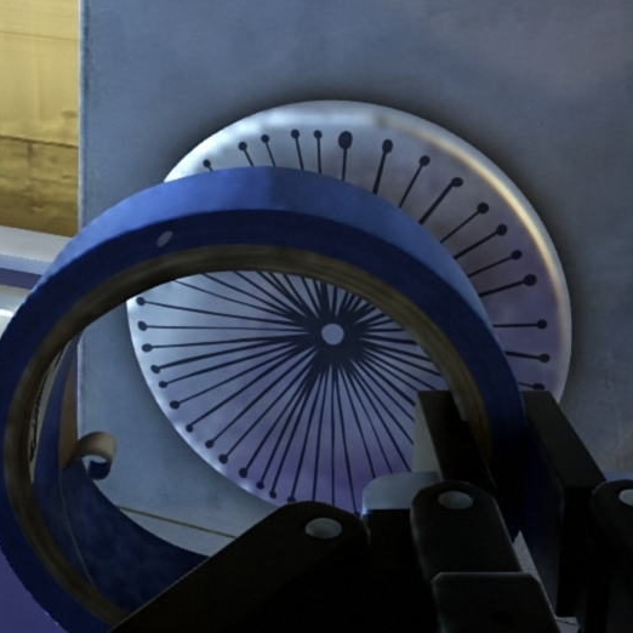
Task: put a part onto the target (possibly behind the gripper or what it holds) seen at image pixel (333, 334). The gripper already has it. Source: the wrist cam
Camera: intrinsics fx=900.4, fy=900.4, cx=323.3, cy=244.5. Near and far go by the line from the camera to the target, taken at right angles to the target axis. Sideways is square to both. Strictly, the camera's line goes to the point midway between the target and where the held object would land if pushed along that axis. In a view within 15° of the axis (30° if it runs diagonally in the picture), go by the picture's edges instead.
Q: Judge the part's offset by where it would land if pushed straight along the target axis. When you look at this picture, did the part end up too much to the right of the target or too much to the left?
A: left
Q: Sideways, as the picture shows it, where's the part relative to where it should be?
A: Too far left
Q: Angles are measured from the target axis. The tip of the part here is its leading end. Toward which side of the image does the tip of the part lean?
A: Left
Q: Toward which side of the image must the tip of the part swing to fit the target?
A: Right
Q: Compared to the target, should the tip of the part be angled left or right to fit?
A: Right.
